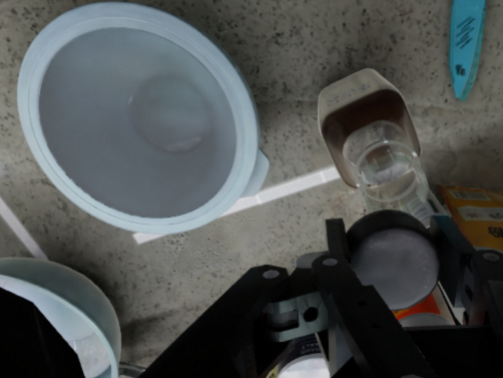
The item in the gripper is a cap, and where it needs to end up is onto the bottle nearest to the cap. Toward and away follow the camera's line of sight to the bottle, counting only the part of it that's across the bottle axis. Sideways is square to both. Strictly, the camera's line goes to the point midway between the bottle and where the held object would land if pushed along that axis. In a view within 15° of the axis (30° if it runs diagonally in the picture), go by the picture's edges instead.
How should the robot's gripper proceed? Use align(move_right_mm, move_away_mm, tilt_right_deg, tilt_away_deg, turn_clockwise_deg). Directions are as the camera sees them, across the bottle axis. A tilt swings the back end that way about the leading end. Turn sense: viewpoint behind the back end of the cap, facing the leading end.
align(14.5, -4.4, -2, 5, 0)
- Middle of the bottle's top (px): x=395, y=191
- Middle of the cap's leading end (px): x=386, y=251
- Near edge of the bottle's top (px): x=384, y=162
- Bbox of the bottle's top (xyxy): [362, 160, 428, 220]
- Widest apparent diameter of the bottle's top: 68 px
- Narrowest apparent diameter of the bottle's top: 59 px
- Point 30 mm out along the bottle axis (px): x=408, y=217
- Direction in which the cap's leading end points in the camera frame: [-0.03, -0.35, 0.94]
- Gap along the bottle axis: 43 mm
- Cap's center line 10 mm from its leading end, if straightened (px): x=390, y=264
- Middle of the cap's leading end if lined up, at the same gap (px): x=414, y=231
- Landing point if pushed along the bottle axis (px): x=372, y=209
